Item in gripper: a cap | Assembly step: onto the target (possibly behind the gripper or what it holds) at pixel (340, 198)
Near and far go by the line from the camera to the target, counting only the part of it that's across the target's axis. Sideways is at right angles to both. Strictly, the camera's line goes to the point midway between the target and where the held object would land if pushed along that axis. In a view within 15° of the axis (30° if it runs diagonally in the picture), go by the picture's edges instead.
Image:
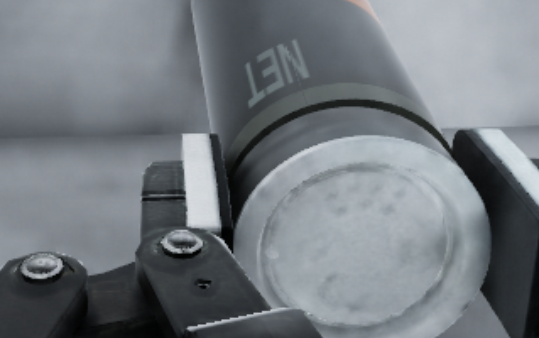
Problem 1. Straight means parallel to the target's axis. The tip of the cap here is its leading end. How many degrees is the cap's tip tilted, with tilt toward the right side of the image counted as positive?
-3°

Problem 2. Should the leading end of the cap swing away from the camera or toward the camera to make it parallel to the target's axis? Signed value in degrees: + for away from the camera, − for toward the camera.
-9

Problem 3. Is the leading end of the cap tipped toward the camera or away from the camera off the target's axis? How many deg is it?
9° away

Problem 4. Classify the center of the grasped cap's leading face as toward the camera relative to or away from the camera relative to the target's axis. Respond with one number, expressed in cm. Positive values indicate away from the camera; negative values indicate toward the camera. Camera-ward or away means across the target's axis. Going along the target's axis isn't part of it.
0.03
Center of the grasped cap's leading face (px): (342, 217)
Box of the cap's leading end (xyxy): [223, 107, 464, 317]
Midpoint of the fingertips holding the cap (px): (330, 173)
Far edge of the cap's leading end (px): (374, 312)
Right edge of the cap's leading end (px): (461, 181)
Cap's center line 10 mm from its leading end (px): (355, 247)
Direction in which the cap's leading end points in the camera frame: [0.04, -0.36, 0.93]
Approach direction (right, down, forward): [0.03, -0.51, 0.86]
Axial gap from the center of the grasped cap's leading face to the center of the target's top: 0.46 cm
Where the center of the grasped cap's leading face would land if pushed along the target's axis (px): (337, 201)
